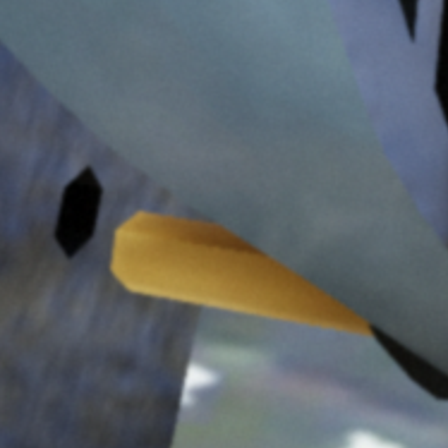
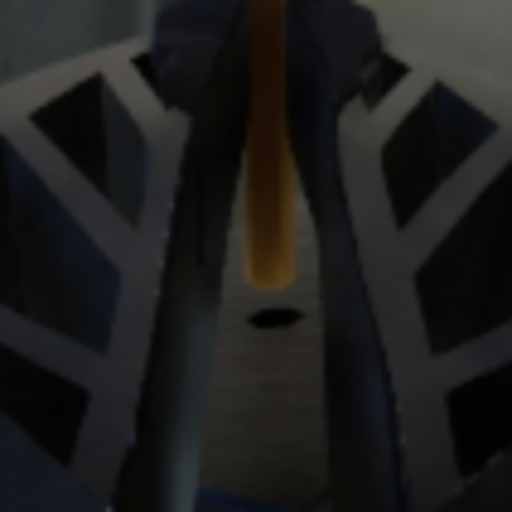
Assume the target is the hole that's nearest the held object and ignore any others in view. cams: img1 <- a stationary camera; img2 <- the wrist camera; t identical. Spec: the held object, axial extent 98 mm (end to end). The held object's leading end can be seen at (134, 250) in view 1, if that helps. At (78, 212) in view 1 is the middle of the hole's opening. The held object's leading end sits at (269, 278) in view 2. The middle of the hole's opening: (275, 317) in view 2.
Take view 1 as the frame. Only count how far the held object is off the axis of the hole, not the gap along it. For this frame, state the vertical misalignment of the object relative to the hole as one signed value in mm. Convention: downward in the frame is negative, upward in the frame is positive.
-1.4 mm
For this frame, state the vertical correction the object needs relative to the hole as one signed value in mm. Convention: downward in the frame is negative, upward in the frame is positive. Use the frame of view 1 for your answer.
+1.4 mm
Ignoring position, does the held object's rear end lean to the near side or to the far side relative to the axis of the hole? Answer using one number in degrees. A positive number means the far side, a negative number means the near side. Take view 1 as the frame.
-11
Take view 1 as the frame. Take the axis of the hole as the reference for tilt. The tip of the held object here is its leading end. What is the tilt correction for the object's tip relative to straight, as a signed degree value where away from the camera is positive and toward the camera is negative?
-11°
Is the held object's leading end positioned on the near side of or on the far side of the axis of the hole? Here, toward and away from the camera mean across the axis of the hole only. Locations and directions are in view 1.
Far side
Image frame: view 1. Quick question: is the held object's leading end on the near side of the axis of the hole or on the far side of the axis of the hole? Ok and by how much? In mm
1.5 mm to the far side
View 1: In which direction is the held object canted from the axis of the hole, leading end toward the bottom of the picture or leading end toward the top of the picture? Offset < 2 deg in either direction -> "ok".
Down
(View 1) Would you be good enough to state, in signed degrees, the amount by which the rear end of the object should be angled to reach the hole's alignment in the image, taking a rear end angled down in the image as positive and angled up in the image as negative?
+4°
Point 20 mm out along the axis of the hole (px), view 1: (386, 291)
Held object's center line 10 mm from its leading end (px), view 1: (272, 275)
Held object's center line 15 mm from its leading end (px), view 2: (268, 145)
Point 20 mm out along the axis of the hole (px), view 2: (252, 126)
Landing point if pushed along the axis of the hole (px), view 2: (273, 310)
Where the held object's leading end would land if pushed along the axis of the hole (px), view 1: (83, 237)
